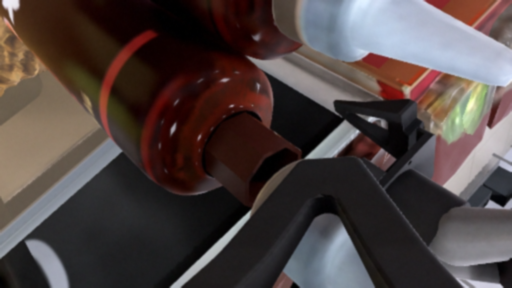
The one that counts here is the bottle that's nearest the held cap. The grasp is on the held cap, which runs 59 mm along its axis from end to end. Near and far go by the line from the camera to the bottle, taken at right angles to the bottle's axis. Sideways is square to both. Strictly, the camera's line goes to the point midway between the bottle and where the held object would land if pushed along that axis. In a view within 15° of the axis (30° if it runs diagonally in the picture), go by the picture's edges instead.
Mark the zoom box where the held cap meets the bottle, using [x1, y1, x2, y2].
[220, 68, 440, 288]
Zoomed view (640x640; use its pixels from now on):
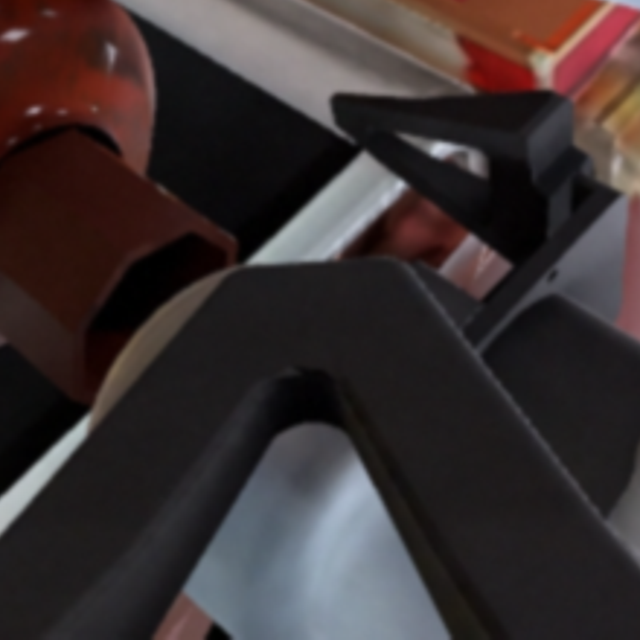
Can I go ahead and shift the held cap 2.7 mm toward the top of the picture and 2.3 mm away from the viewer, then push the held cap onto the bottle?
Not yet. Tilt the held cap's rear end 9° away from the viewer, pivoting on its leading end. Then make that move, and push it straight on.
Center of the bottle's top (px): [156, 319]
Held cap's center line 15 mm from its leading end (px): [324, 494]
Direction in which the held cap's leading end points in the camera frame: [-0.57, -0.42, 0.71]
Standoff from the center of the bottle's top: 11.0 mm
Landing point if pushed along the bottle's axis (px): [128, 334]
